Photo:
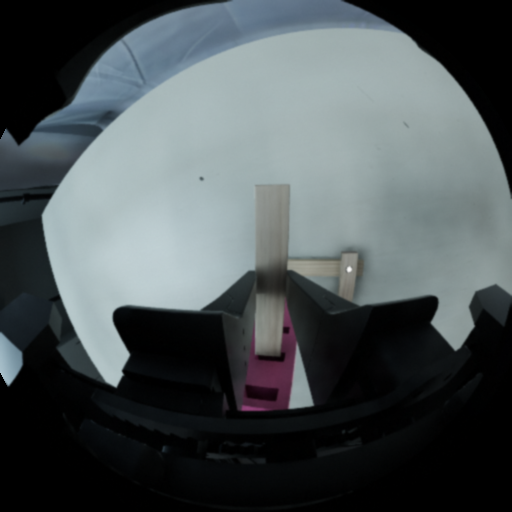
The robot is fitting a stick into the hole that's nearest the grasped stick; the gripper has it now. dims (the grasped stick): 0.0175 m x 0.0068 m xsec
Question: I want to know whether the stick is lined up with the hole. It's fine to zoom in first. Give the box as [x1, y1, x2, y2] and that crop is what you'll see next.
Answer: [230, 270, 340, 380]
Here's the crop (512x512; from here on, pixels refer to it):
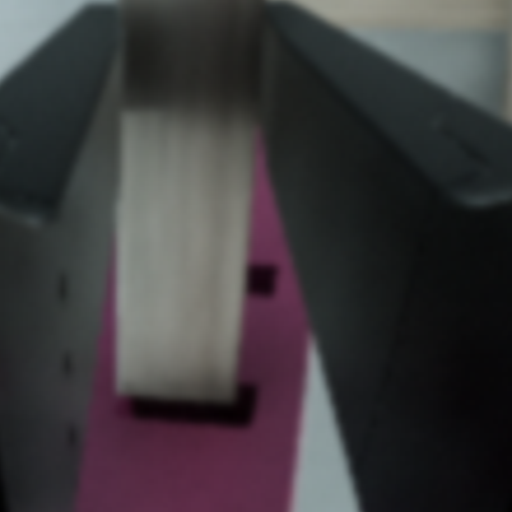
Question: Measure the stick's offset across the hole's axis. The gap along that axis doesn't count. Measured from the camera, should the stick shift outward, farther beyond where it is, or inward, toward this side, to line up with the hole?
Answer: Inward
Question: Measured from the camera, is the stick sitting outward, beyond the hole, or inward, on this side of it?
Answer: Outward
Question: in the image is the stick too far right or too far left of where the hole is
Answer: too far left
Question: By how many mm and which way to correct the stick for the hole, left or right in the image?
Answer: 1.4 mm right
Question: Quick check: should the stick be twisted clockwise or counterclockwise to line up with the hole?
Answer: clockwise
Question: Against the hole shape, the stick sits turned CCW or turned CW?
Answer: CCW
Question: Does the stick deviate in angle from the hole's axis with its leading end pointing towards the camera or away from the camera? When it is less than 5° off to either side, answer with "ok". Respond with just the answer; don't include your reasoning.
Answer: ok
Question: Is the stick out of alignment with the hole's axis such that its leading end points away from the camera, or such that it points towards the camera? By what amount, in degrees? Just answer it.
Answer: 3.9° away
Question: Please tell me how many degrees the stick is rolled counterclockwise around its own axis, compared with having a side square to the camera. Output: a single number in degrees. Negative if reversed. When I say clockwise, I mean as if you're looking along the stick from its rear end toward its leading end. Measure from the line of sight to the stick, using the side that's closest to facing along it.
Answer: -1.0
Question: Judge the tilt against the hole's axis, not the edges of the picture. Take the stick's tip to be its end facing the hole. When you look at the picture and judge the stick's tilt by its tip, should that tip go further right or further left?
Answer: The tip should go further right.
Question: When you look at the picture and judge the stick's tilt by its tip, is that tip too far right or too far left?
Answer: The tip is too far left.
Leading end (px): [177, 387]
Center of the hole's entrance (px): [187, 401]
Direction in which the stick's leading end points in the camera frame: [0.00, 0.96, 0.29]
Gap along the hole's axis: 1.1 mm
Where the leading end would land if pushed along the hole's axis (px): [177, 392]
